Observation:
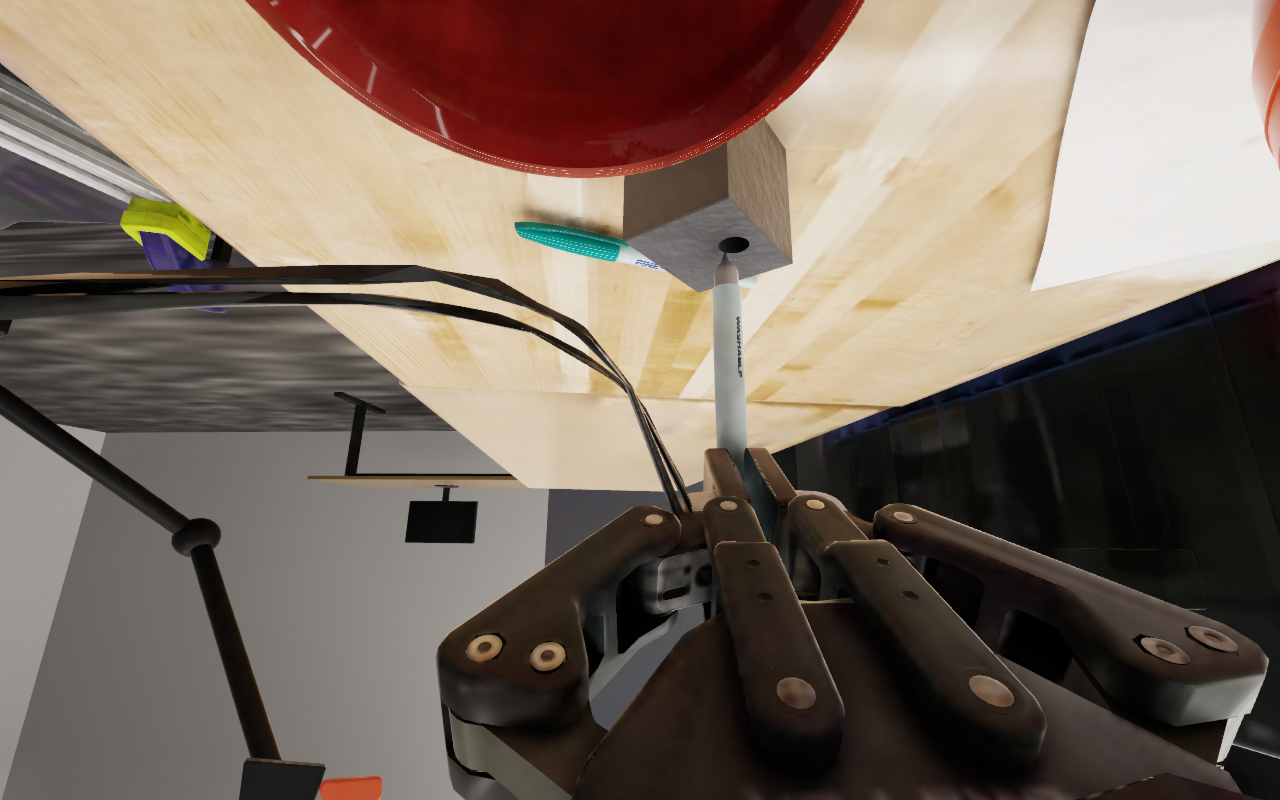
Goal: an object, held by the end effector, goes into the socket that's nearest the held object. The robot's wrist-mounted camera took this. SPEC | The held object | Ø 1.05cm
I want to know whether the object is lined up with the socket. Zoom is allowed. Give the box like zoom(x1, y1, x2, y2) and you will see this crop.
zoom(650, 190, 800, 340)
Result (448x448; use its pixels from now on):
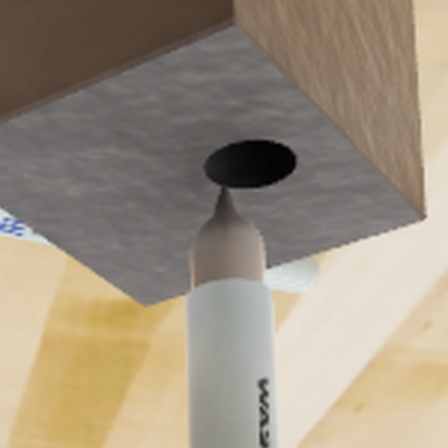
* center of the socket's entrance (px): (250, 165)
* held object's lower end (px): (224, 187)
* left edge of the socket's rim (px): (204, 169)
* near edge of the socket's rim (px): (250, 140)
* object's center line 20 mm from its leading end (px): (229, 338)
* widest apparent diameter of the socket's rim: 93 px
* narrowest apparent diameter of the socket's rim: 48 px
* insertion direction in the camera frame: [0.02, -0.97, 0.25]
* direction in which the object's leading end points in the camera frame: [0.01, -0.97, 0.23]
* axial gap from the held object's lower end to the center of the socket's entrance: 1.6 mm
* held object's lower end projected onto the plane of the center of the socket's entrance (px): (224, 176)
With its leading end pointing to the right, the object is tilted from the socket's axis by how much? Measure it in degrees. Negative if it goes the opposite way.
0
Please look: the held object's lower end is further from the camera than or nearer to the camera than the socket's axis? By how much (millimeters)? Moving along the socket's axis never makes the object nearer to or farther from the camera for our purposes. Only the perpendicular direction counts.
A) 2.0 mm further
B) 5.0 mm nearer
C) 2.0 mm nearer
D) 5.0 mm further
A
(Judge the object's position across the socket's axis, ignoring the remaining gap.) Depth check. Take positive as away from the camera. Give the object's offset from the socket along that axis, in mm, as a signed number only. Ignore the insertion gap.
+2.0
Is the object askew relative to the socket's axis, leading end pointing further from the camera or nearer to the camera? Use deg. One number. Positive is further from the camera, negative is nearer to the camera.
-1
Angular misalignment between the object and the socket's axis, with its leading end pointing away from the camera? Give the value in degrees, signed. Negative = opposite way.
-1
